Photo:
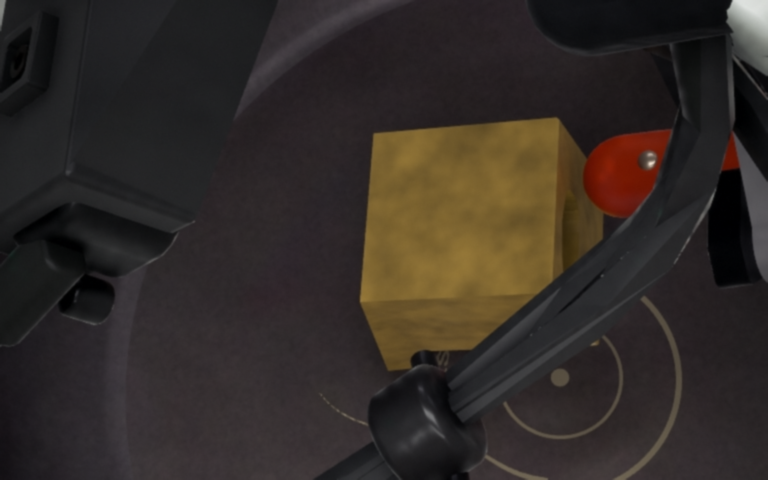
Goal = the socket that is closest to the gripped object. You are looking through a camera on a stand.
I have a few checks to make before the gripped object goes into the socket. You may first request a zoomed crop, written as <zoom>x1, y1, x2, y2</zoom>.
<zoom>440, 10, 760, 330</zoom>
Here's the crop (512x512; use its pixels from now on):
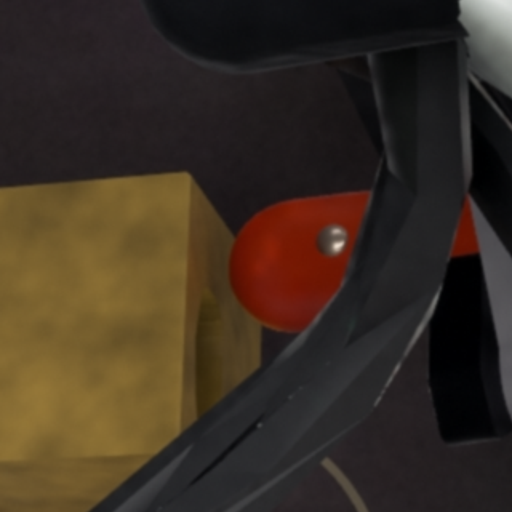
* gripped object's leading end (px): (231, 273)
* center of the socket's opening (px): (208, 366)
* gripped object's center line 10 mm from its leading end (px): (297, 265)
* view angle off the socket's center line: 75 degrees
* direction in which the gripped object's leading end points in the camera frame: [-0.89, 0.10, 0.44]
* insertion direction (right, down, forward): [-0.93, 0.06, 0.37]
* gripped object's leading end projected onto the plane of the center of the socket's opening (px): (213, 274)
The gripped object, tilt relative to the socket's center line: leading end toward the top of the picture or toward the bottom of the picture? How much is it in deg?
3 degrees down
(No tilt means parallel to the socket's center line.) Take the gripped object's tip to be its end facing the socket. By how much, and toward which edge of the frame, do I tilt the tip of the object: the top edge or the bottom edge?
3° toward the top edge
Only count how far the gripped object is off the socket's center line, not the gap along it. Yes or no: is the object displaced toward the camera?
No
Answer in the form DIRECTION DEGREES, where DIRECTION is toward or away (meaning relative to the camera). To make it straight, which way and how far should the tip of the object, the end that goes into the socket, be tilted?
toward 4
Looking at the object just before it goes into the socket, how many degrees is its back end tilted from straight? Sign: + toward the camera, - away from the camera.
+4°
